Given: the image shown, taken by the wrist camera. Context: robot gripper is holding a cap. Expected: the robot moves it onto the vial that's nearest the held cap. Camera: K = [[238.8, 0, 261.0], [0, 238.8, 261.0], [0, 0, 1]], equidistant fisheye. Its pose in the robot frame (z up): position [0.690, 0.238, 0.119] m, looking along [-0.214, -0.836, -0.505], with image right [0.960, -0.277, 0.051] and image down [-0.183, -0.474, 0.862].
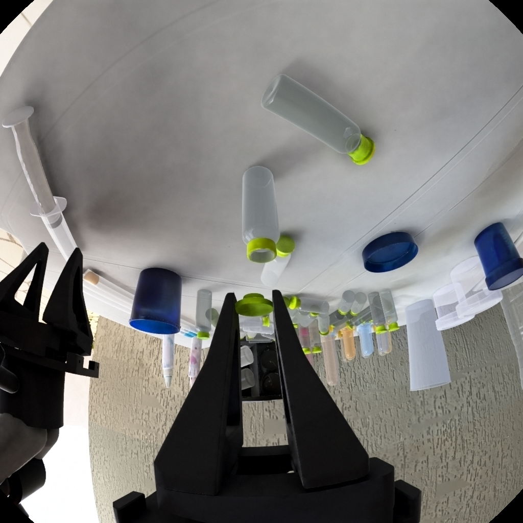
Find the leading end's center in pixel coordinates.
[253, 297]
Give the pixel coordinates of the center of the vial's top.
[262, 256]
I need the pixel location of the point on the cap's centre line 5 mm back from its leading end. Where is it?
[254, 307]
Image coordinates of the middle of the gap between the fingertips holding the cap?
[253, 295]
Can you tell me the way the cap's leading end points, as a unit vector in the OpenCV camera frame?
[-0.05, -0.85, 0.53]
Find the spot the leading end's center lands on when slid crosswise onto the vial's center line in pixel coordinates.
[264, 292]
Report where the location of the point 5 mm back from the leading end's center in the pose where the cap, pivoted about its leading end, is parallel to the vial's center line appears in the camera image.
[254, 307]
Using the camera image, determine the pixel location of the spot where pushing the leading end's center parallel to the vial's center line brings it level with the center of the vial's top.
[252, 261]
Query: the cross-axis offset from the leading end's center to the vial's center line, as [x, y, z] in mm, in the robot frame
[6.0, 3.5, 0.0]
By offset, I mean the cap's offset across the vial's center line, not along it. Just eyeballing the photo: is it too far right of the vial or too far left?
It's too far left.
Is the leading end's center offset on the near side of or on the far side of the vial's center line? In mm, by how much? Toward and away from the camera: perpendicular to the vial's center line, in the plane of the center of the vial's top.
far side, 5.0 mm
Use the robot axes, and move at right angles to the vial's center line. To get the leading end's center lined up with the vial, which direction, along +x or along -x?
+x
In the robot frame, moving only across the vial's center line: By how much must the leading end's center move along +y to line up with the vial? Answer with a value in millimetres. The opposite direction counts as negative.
3.5
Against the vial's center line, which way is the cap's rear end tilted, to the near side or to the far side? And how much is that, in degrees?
near side, 2°
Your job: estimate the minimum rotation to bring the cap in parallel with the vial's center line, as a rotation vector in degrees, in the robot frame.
[2, 0, 0]
